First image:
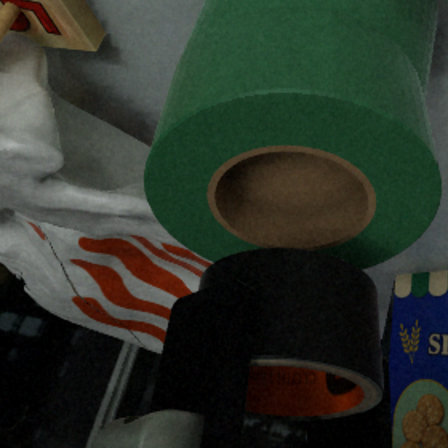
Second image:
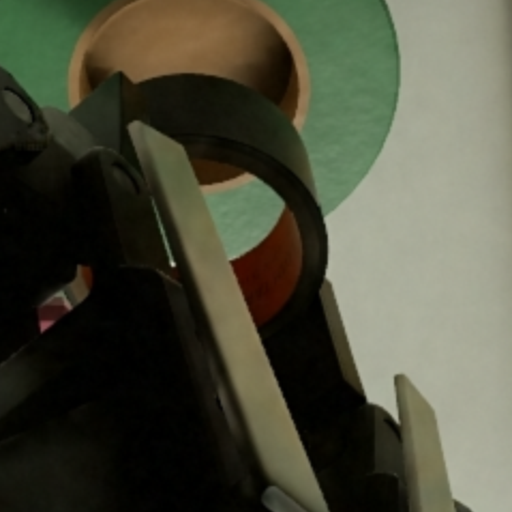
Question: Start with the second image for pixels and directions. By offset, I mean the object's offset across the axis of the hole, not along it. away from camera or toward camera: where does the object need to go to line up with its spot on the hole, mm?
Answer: toward camera, 3 mm
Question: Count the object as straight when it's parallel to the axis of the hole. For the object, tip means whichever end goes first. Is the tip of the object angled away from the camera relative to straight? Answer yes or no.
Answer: yes
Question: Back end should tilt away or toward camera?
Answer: away
